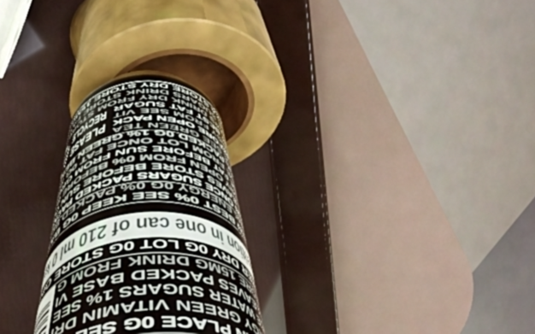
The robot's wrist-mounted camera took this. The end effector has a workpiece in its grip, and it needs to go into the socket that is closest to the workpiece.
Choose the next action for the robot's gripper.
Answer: Swing the workpiece's rear end 2° away from the camera, pivoting on its leading end. Shift the workpiece 12.3 mm right and 6.8 mm away from the camera. Then push it straight in.
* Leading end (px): (146, 117)
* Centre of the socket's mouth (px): (179, 110)
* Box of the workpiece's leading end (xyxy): [86, 68, 206, 159]
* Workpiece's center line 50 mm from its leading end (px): (148, 236)
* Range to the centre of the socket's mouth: 19.1 cm
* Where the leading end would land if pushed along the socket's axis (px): (146, 98)
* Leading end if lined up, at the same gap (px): (180, 128)
